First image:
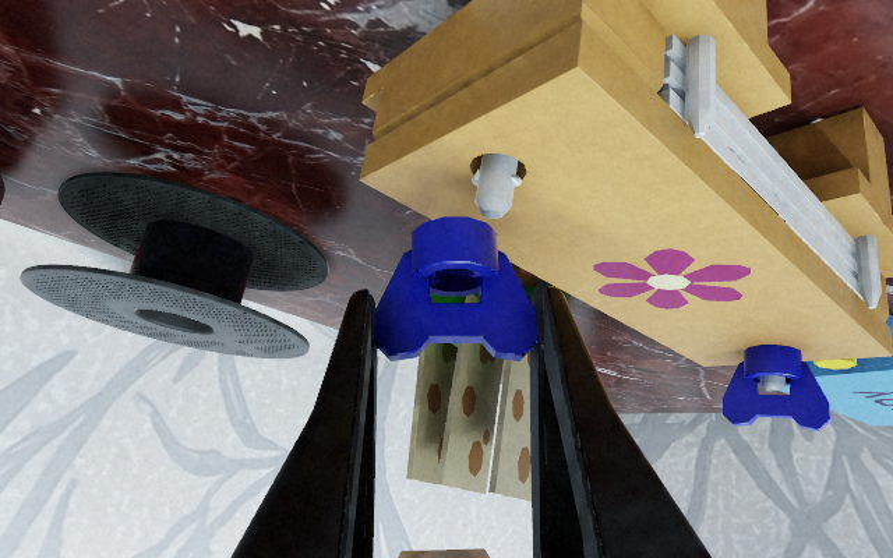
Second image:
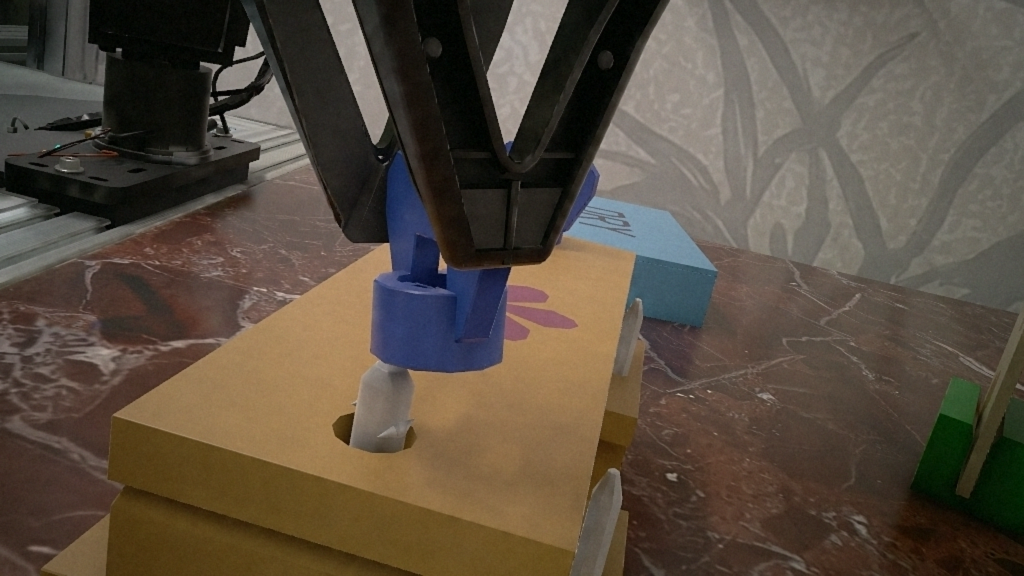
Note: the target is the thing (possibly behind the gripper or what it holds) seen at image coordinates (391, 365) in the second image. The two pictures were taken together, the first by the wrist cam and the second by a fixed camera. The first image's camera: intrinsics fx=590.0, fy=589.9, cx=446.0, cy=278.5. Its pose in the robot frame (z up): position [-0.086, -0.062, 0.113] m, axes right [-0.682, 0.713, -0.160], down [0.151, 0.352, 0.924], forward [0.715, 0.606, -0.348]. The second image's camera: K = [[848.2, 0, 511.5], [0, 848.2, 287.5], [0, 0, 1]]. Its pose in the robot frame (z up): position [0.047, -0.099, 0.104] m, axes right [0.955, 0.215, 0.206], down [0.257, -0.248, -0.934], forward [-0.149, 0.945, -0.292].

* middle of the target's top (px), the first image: [491, 214]
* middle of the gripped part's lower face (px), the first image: [454, 235]
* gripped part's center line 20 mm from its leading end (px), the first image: [455, 310]
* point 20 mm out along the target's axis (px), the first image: [480, 289]
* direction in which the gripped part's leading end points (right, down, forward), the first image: [-0.01, -0.92, 0.40]
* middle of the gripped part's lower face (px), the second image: [437, 355]
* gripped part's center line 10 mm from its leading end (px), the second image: [441, 295]
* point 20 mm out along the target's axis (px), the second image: [411, 253]
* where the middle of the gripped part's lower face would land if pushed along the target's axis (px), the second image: [431, 386]
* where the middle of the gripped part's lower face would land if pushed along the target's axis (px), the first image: [457, 216]

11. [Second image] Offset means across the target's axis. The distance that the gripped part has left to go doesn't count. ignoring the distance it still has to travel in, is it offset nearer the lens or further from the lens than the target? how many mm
nearer the lens, 5.8 mm

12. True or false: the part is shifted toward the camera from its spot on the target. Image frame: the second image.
True

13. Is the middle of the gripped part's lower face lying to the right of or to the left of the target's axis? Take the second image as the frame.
right

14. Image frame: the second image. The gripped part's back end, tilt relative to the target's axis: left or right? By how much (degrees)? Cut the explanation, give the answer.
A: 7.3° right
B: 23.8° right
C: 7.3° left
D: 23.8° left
C

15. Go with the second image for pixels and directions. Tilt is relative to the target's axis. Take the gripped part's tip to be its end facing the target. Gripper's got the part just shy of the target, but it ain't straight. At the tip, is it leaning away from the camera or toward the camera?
Toward

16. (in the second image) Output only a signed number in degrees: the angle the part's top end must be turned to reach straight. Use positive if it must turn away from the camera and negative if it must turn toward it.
-7.2
